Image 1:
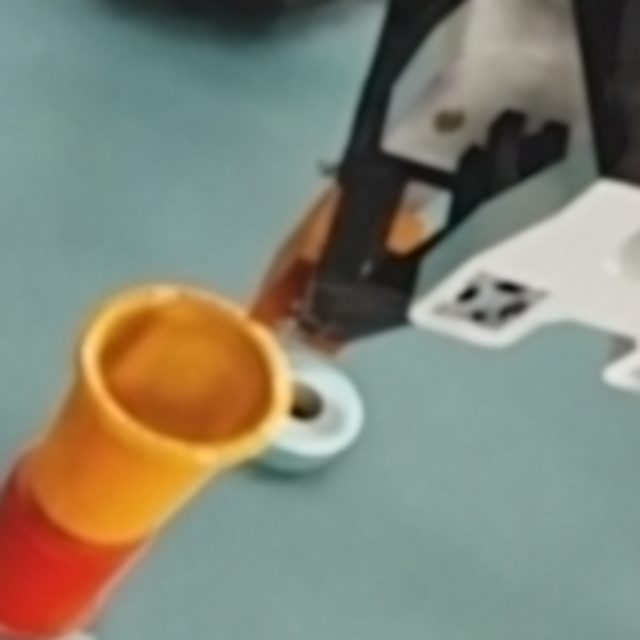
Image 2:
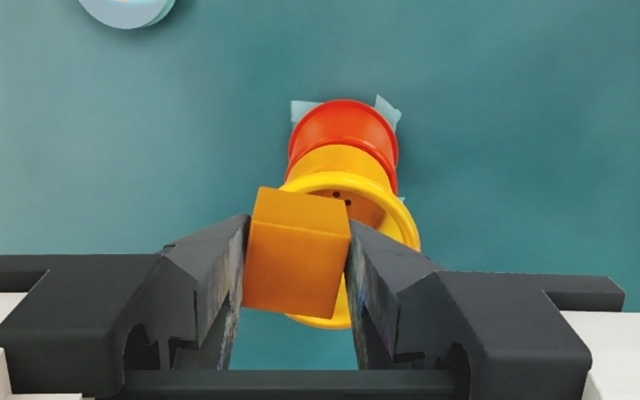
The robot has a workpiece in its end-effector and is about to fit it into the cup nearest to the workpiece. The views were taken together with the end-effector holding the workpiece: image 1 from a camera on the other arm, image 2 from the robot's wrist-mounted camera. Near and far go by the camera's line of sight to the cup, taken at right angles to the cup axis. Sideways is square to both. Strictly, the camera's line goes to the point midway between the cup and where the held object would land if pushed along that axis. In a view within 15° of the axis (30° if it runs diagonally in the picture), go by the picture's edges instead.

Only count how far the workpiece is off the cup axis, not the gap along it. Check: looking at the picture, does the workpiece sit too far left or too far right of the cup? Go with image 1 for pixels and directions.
Too far right
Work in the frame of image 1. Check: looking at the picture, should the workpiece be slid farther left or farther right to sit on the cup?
Farther left
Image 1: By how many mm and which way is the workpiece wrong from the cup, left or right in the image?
14.0 mm right
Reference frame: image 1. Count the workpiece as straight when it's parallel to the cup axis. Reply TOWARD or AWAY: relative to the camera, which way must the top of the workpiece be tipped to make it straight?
AWAY
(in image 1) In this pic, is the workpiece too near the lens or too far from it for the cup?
Too far
